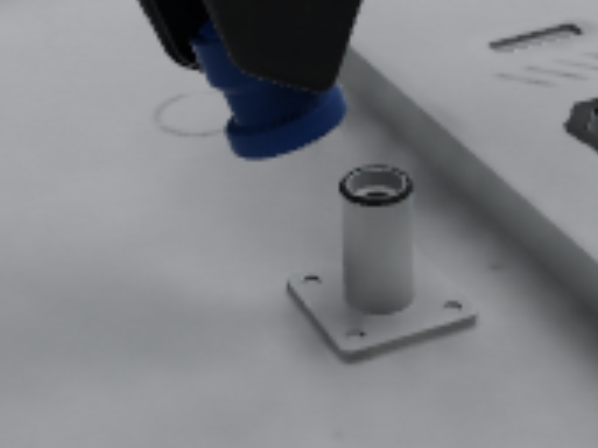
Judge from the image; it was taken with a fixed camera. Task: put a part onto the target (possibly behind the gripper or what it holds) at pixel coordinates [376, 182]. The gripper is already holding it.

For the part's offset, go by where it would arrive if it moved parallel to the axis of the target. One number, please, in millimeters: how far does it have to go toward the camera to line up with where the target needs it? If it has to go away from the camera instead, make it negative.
+3 mm

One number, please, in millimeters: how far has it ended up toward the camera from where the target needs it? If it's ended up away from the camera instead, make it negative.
-3 mm

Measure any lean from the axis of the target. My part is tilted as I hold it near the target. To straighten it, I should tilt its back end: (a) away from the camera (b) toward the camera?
b

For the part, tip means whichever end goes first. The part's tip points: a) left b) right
b

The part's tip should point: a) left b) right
a

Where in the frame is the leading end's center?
(291, 131)

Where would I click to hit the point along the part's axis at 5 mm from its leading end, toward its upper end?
(275, 92)

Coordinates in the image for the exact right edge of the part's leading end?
(349, 109)

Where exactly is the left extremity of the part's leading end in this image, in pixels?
(233, 152)

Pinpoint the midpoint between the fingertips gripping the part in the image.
(247, 76)

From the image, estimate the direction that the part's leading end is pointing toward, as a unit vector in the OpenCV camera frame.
[0.39, 0.87, 0.29]

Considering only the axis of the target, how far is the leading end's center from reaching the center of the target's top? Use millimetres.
5 mm

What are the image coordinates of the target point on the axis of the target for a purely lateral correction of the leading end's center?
(374, 141)

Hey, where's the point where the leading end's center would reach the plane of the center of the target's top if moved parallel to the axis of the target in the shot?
(293, 171)
